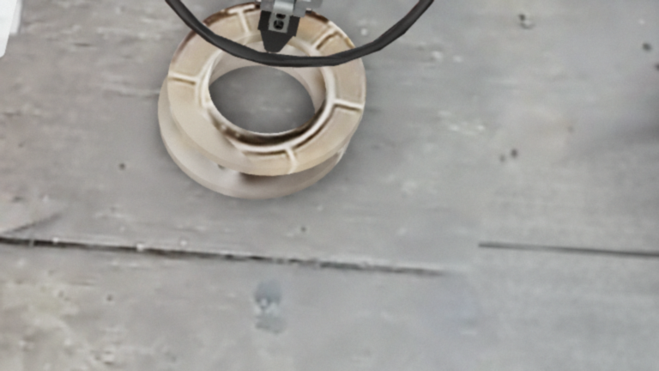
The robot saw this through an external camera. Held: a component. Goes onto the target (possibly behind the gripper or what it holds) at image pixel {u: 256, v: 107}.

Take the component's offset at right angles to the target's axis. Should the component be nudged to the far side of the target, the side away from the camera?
No

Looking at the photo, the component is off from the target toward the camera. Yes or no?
No

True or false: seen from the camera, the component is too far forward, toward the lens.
False

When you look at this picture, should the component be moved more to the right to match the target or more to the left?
left

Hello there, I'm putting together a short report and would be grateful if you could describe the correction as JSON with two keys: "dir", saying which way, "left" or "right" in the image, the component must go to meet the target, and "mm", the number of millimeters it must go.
{"dir": "left", "mm": 5.5}
